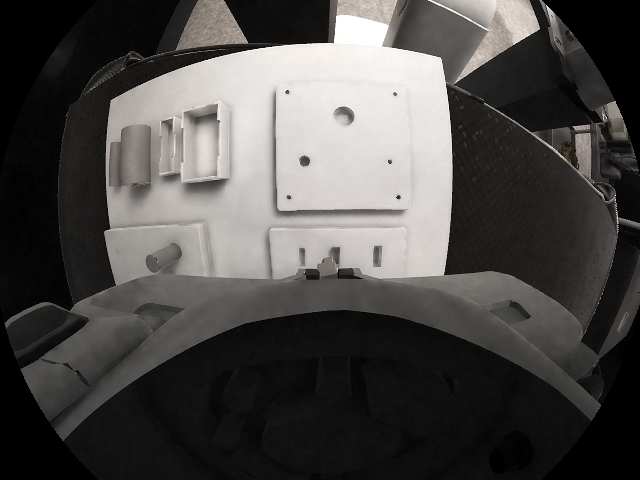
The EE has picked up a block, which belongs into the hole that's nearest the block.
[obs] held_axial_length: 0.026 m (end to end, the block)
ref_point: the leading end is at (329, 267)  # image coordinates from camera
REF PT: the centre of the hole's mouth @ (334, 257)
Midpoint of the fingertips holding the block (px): (329, 278)
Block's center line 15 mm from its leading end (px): (329, 278)
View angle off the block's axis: 33°
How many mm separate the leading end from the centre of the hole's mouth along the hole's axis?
Can't tell exactly at this size: roughly 18 to 38 mm. A closer look would help.
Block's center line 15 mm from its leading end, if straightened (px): (329, 274)
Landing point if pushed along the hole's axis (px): (328, 256)
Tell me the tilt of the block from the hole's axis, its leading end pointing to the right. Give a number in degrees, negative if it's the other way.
2
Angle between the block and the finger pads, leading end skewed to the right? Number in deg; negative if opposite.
0
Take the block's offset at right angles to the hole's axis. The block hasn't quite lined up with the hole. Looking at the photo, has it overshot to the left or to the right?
It has overshot to the left.
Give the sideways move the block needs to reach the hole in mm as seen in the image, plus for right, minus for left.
+5 mm
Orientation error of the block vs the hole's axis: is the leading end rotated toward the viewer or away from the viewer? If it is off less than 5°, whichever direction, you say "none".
Toward
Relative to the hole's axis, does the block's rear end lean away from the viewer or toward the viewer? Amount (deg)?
Away, 12°
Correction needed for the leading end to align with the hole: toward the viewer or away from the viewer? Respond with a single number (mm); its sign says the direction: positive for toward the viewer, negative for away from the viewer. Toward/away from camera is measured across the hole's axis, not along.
-2
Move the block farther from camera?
Yes
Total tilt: 12°
